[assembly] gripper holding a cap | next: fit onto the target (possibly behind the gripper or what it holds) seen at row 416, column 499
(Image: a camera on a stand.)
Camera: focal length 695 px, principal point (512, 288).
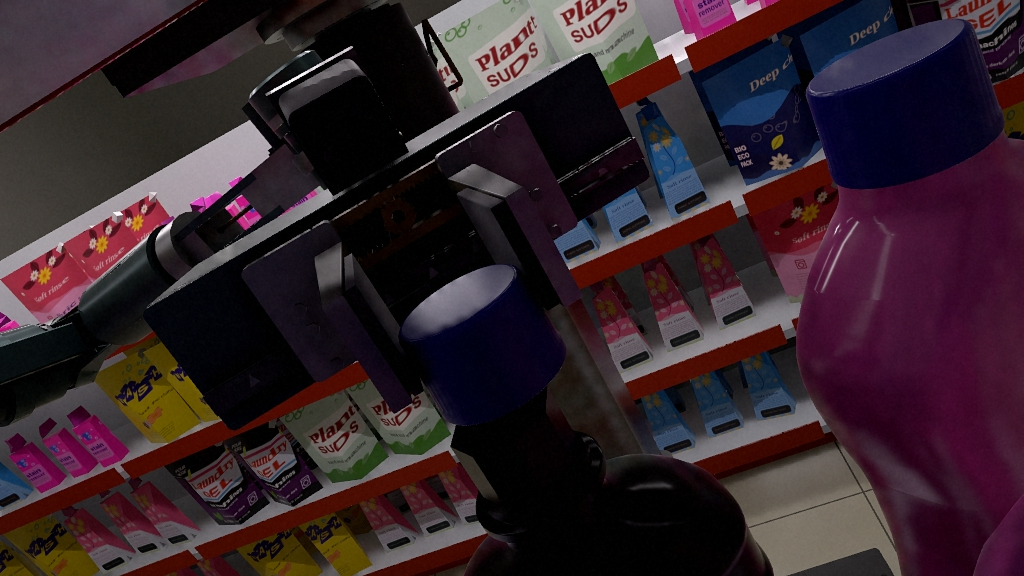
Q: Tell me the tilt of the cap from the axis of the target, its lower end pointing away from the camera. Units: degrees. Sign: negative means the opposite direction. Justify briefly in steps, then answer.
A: If it were straight, the cap would be seen about 64° from end-on
It's seen about 64° from end-on
Its top leans 64 - 64 = 0°
=> 0

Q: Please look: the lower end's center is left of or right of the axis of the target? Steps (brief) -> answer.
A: Lower end at (503, 377), target at (499, 416)
Gap along the axis ≈ 7.2 mm
Pushed straight on, it lands at (519, 404)
Its miss has a component of 23.5 px right
Scale that way ≈ 4.92 px/mm
Offset = 23.5 / 4.92 = 4.8 mm
=> right
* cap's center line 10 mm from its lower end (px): (479, 337)
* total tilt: 1 degree
